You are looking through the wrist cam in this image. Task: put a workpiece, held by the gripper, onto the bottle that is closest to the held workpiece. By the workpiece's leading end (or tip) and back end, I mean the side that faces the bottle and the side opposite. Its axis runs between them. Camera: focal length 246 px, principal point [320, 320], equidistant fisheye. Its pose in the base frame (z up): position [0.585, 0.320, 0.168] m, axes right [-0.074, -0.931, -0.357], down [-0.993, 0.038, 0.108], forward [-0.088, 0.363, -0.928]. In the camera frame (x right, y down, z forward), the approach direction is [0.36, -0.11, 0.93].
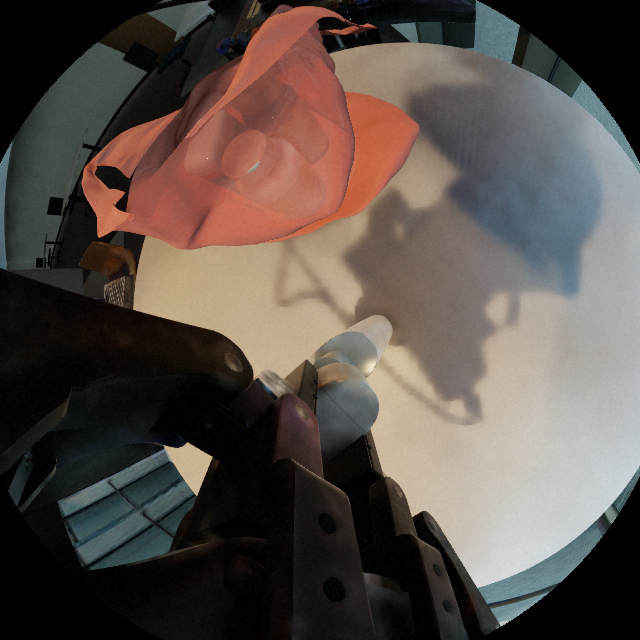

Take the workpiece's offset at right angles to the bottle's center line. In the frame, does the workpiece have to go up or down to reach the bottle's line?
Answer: It has to go up in the frame.
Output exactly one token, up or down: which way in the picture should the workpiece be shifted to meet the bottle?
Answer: up
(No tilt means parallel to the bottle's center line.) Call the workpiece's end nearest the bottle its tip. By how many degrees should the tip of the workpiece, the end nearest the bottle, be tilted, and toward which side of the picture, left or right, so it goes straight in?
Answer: 23° to the right
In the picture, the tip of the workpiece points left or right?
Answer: left
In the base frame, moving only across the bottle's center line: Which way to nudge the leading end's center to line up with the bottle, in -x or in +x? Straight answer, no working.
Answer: +x
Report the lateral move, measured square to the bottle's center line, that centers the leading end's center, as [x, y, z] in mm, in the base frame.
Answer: [9.2, 0.3, 0.0]
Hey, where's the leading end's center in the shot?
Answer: [320, 405]
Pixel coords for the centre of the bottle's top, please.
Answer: [328, 375]
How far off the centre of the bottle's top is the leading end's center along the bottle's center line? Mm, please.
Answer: 13.8 mm
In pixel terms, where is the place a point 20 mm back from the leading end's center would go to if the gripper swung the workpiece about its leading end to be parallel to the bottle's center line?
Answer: [300, 428]
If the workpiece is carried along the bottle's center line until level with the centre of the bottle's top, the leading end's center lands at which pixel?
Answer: [330, 393]
